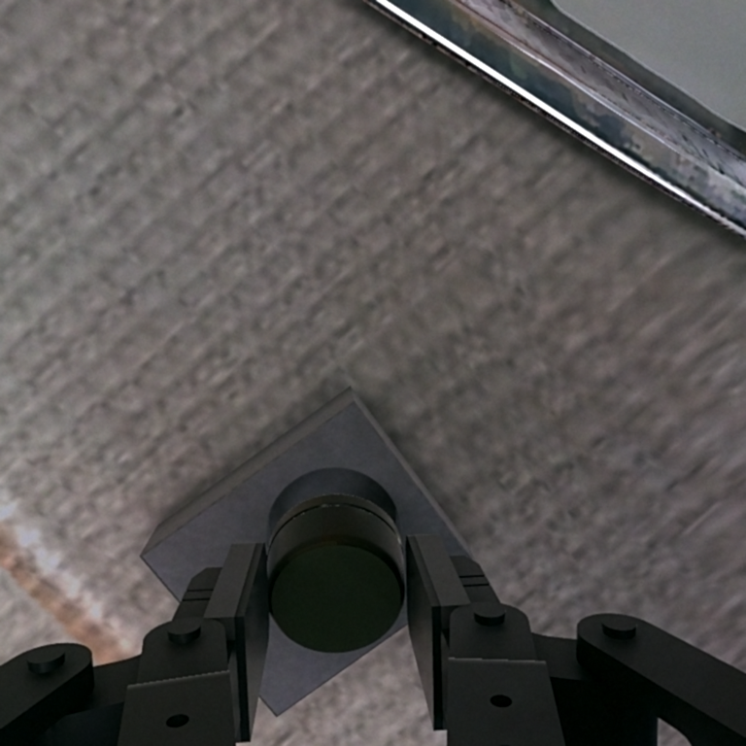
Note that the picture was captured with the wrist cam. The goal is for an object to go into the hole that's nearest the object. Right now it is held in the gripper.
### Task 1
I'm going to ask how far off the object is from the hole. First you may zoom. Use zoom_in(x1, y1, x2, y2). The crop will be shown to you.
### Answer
zoom_in(150, 400, 440, 690)
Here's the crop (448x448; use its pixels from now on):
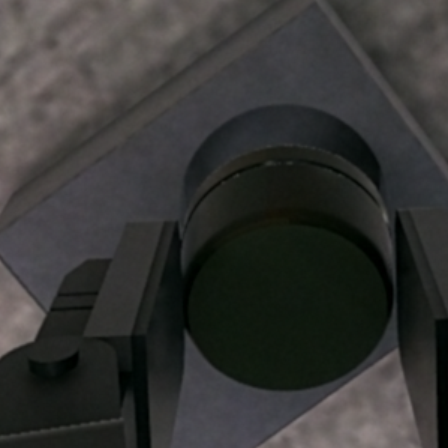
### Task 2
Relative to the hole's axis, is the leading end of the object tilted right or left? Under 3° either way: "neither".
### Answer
neither
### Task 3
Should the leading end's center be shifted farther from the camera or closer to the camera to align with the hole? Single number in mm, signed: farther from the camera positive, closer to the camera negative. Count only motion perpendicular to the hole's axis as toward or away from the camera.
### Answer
+3
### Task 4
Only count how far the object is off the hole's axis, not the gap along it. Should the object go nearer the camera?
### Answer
No
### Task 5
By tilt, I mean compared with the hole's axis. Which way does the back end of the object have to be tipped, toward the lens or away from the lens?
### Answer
Toward the lens
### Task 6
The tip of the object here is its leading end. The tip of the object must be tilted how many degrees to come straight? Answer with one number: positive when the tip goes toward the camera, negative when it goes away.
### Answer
-11°
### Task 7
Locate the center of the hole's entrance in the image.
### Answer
(283, 204)
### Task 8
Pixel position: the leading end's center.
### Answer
(286, 234)
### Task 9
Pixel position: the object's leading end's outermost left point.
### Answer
(183, 240)
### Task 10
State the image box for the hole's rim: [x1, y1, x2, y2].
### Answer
[179, 104, 386, 301]
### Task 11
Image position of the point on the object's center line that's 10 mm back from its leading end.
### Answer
(287, 273)
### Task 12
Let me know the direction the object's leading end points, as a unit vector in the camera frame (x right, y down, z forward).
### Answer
[-0.06, -0.34, 0.94]
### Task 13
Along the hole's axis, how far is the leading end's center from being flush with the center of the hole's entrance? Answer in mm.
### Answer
20 mm
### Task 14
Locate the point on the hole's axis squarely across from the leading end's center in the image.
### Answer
(286, 253)
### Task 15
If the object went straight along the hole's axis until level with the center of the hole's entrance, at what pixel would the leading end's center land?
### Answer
(283, 186)
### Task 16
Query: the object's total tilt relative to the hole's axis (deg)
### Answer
11
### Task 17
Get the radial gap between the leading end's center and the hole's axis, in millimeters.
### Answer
3
